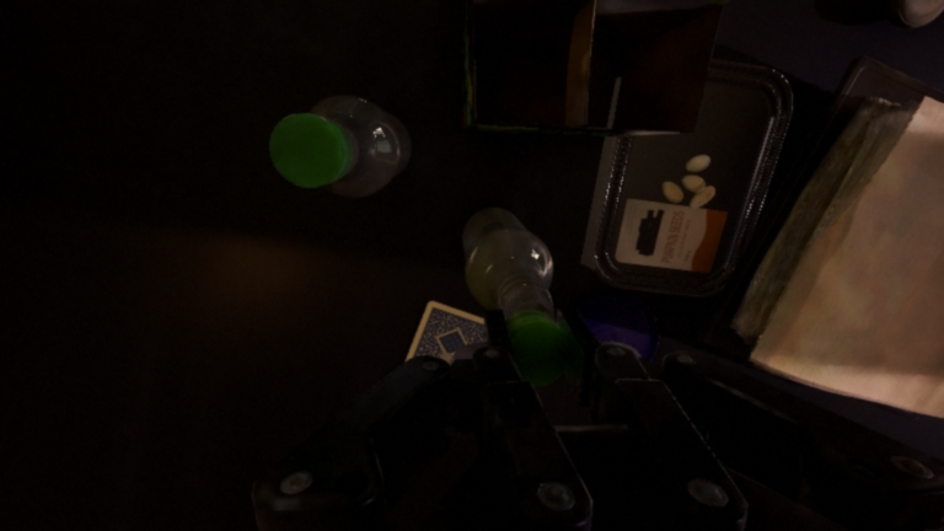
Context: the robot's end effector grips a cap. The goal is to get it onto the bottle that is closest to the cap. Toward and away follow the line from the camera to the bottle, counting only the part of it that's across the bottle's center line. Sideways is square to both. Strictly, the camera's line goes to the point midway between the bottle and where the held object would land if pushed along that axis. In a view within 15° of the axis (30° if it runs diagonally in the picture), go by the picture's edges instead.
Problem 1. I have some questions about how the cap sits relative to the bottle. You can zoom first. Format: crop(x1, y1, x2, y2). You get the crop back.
crop(460, 250, 590, 380)
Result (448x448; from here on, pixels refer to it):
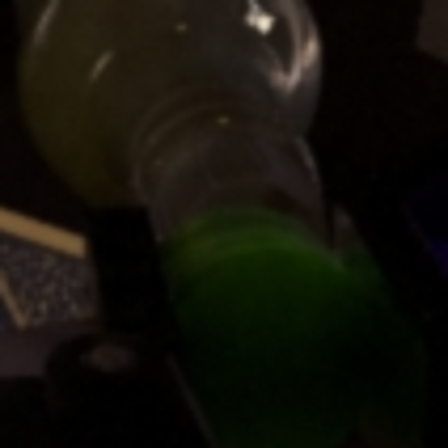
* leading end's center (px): (238, 308)

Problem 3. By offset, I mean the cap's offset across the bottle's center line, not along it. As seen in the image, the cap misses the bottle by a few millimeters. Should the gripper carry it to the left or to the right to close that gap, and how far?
To the right, 4.2 mm
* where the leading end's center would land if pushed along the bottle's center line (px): (231, 290)

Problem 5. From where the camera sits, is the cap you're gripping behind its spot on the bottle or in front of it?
Behind

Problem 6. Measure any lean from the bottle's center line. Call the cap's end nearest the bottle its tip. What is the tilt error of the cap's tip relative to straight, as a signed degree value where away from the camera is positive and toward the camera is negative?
+8°
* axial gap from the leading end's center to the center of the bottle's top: 4.7 mm
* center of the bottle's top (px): (250, 248)
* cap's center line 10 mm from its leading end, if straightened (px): (255, 349)
